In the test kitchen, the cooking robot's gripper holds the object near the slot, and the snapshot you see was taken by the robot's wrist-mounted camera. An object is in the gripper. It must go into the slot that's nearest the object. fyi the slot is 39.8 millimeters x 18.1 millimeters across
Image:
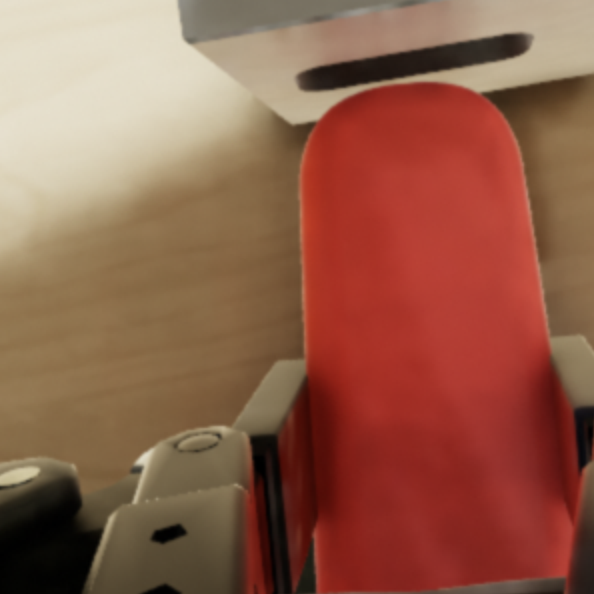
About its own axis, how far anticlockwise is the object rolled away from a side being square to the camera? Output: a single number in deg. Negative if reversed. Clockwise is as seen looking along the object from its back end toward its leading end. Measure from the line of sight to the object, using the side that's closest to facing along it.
2.7
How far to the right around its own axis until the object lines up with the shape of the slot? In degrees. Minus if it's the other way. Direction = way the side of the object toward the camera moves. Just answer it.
0.5
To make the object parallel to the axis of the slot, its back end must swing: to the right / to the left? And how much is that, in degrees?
4.0° right
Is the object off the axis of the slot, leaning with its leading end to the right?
yes
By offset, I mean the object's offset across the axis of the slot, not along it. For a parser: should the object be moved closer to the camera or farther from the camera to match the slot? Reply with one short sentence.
It should be moved closer to the camera.
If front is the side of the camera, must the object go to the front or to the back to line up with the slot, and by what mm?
To the front, 2 mm.
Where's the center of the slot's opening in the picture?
(412, 63)
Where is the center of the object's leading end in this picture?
(403, 89)
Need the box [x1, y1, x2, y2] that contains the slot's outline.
[294, 32, 533, 91]
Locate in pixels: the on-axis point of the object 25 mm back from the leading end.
(417, 237)
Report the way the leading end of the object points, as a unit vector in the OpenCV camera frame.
[-0.10, -0.99, 0.08]
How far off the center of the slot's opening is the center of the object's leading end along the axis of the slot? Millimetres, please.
3 mm
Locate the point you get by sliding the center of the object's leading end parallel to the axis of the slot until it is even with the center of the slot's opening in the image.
(399, 69)
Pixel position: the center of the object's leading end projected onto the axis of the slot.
(416, 84)
